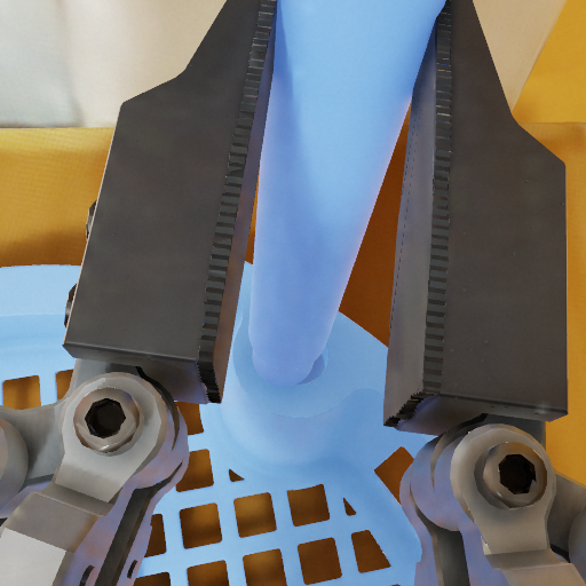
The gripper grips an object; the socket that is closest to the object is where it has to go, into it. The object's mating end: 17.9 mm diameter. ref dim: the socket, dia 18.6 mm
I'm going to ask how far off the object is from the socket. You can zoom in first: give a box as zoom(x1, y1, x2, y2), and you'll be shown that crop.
zoom(190, 260, 380, 450)
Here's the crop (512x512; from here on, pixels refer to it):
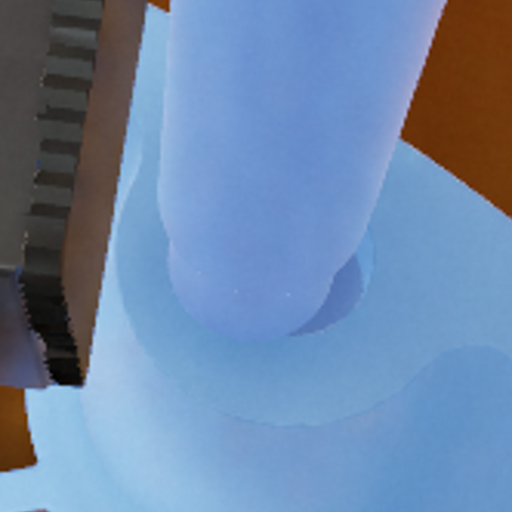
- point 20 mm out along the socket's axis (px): (303, 193)
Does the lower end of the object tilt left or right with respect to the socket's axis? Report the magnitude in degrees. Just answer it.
1 degree left
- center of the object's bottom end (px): (250, 265)
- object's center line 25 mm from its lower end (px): (268, 176)
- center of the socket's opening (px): (290, 252)
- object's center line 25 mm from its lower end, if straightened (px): (262, 189)
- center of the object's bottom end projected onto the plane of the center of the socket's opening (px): (248, 275)
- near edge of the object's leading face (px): (235, 343)
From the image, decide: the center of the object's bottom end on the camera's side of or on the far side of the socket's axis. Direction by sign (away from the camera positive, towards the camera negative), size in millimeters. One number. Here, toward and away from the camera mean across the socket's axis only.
-3.5
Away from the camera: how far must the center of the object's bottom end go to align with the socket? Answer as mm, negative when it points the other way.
+3.5
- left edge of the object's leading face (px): (169, 249)
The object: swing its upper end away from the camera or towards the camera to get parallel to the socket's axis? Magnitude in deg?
3 degrees towards
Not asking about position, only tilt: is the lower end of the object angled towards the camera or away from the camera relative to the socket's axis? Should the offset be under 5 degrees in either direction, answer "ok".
ok
